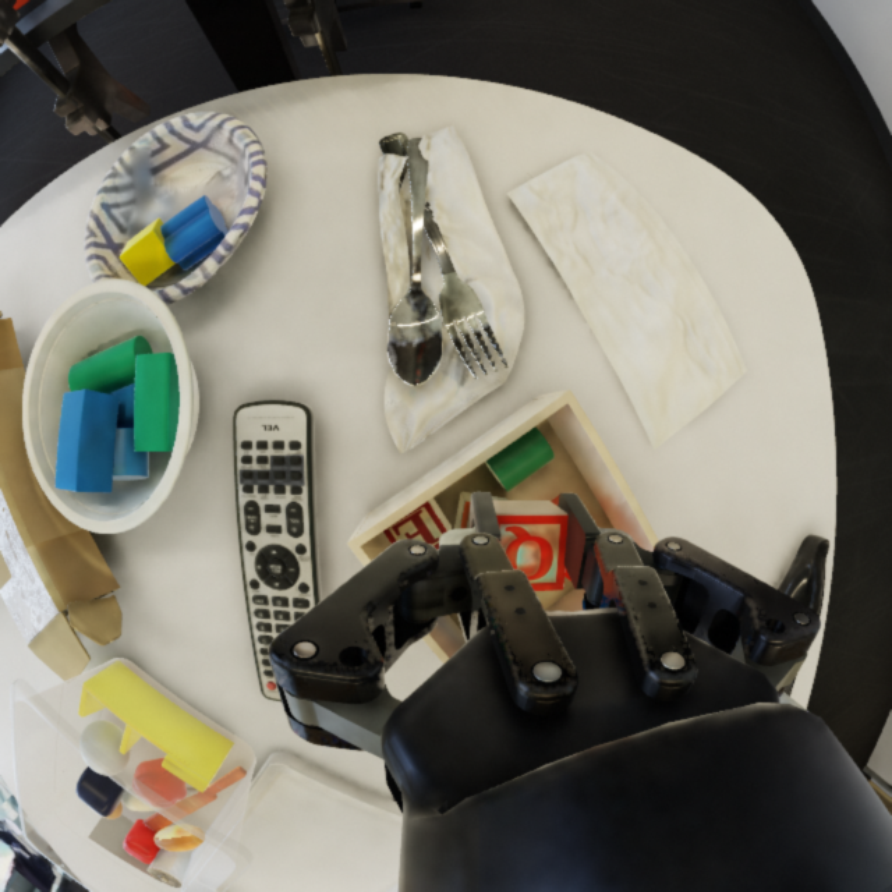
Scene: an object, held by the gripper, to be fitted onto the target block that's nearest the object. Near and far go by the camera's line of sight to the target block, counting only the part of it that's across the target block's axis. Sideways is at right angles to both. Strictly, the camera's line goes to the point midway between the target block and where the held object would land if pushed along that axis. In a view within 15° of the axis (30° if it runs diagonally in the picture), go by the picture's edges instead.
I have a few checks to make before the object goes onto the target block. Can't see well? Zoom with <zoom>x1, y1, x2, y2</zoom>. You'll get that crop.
<zoom>410, 430, 600, 620</zoom>
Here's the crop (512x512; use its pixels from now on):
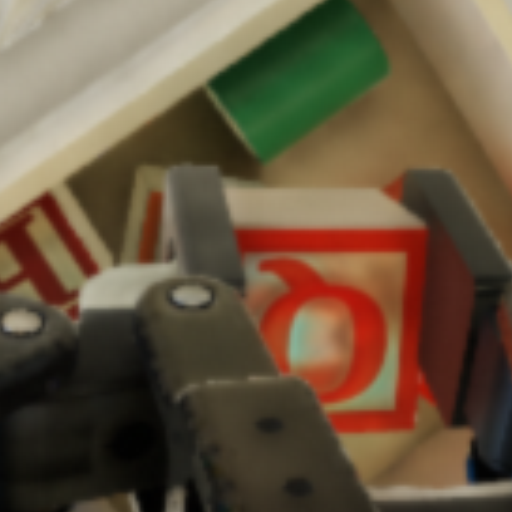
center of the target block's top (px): (207, 268)
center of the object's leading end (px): (284, 279)
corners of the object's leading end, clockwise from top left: (194, 185), (380, 186), (368, 367), (187, 370)
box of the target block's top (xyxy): [123, 187, 290, 345]
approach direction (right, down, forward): [-0.04, -0.06, 1.00]
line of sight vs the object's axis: 17.9°
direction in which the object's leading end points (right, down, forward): [-0.02, -0.05, 1.00]
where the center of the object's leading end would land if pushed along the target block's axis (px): (232, 210)
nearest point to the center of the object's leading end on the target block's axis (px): (250, 352)
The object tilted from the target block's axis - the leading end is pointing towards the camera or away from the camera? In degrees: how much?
away, 1.1°
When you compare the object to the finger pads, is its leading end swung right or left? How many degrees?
left, 0.7°
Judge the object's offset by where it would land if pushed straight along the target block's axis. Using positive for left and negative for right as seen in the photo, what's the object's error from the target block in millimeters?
-10.8 mm
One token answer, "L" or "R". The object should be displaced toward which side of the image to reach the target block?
L
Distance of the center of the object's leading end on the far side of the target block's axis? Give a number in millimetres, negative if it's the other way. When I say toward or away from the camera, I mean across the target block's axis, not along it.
-7.7
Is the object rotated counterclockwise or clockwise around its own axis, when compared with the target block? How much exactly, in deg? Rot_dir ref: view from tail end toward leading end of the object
counterclockwise, 8.2°
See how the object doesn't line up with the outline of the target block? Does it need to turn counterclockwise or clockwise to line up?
clockwise
